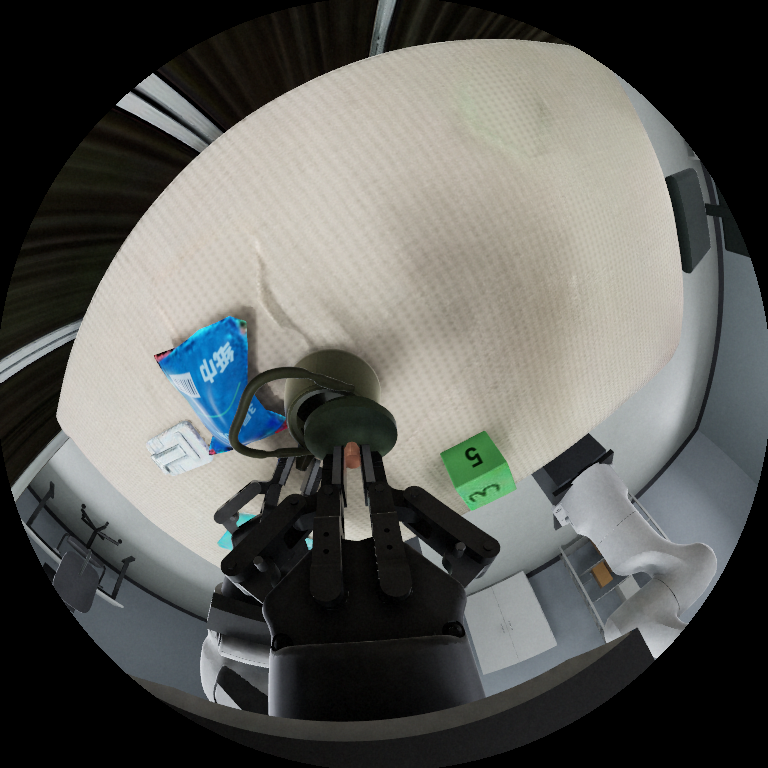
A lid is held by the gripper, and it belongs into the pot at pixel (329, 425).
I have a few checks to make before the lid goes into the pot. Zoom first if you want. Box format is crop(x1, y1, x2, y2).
crop(240, 320, 450, 530)
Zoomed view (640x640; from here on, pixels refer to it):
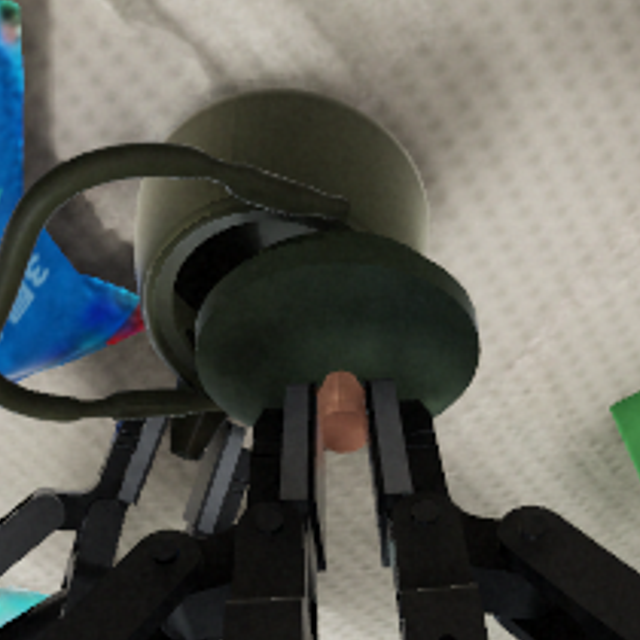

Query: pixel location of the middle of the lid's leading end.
(336,317)

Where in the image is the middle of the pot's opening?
(273,320)

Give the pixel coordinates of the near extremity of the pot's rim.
(275,210)

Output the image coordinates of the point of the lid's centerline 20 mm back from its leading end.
(339,383)

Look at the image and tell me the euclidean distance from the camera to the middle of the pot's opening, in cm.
23.1 cm

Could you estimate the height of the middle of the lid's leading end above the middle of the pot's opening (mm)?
27.4

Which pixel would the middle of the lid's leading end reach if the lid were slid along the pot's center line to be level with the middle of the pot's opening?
(334,259)

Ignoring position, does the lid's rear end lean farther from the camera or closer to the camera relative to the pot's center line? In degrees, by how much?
13 degrees farther

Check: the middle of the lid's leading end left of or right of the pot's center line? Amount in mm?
16.3 mm right

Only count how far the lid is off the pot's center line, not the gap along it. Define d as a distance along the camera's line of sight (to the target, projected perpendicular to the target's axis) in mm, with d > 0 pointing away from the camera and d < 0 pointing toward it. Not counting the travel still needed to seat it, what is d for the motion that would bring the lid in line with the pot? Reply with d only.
20.7

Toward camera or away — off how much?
20.7 mm toward the camera.

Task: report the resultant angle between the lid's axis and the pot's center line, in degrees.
13
